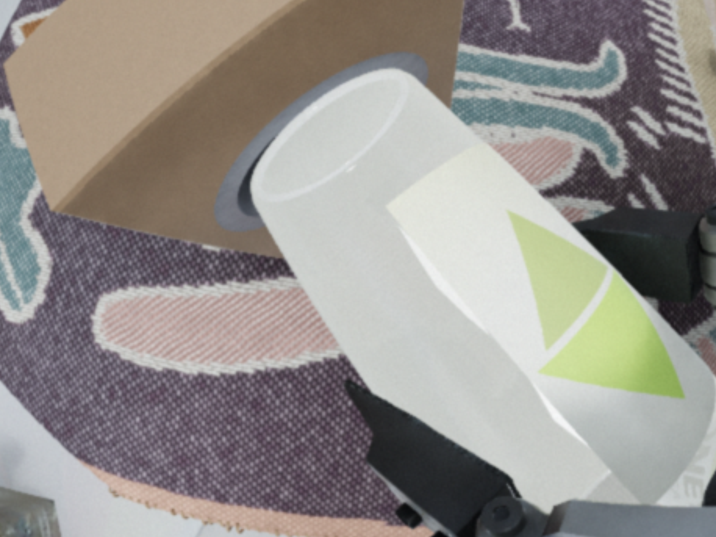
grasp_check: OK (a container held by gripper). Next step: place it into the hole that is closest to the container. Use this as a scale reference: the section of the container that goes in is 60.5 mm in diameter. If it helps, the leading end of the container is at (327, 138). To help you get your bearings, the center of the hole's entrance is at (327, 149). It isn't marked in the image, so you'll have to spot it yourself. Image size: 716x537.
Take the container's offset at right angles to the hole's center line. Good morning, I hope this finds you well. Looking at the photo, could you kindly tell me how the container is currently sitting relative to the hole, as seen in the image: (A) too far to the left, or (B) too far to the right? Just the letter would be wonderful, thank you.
B
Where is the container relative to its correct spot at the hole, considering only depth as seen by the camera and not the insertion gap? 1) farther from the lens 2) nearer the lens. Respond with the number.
2
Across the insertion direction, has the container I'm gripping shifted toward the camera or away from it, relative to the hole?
It has shifted toward the camera.
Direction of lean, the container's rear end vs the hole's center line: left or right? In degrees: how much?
right, 1°
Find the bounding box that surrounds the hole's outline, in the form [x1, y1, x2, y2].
[237, 72, 409, 216]
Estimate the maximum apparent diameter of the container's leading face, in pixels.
191 px
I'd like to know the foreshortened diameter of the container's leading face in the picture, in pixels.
70 px
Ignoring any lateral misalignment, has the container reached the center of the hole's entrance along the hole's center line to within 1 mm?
yes
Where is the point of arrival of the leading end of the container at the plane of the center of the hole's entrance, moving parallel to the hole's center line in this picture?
(327, 139)
